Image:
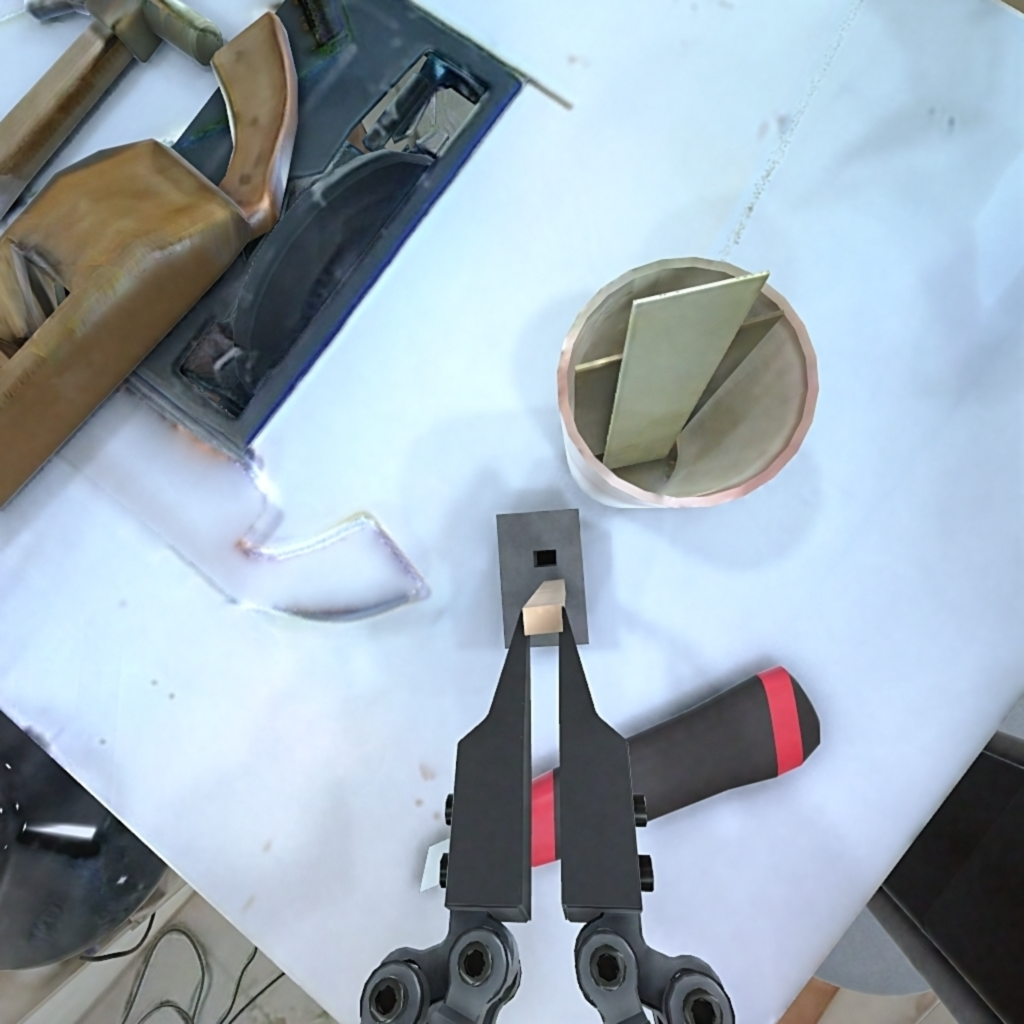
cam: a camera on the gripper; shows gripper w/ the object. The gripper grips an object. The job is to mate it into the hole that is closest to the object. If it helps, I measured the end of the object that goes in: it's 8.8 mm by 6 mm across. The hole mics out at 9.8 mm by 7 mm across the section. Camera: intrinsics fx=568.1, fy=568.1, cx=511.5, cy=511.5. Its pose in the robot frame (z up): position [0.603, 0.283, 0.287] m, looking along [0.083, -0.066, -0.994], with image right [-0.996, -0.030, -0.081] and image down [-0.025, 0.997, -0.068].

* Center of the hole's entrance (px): x=544, y=558
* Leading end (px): x=554, y=587
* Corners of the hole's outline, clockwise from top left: x=532, y=550, x=555, y=549, x=557, y=566, x=533, y=567
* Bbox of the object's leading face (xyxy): [543, 578, 565, 595]
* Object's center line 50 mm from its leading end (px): x=550, y=597
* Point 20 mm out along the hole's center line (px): x=543, y=559
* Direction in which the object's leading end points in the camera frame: [0.10, 0.07, 0.99]
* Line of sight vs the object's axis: 4°
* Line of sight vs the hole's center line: 2°
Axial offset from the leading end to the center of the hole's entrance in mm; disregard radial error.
Can't tell exactly from nearly end-on: about 0 to 20 mm. A look from the side would settle it.
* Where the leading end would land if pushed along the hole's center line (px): x=554, y=586
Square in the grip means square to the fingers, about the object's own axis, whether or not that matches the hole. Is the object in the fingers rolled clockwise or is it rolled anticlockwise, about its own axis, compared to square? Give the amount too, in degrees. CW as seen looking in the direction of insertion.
Anticlockwise, 5°
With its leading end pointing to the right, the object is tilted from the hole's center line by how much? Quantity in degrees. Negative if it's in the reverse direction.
1
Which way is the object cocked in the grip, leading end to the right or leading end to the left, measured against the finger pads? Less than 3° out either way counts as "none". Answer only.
none
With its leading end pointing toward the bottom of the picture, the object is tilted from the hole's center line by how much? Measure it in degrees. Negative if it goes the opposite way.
0
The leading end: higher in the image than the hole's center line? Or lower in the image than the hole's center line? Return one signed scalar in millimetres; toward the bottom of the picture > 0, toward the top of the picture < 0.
11.9
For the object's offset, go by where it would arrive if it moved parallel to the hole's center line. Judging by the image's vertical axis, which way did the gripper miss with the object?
Down
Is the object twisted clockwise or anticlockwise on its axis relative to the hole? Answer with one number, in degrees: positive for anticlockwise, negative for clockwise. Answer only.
3
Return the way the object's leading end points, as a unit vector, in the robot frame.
[-0.02, 0.00, -1.00]
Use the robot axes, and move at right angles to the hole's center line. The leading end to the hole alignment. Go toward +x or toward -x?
+x
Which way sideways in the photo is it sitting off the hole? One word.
right
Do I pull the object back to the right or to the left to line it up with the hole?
left
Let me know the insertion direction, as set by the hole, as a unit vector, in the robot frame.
[0.00, 0.00, -1.00]
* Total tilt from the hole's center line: 1°
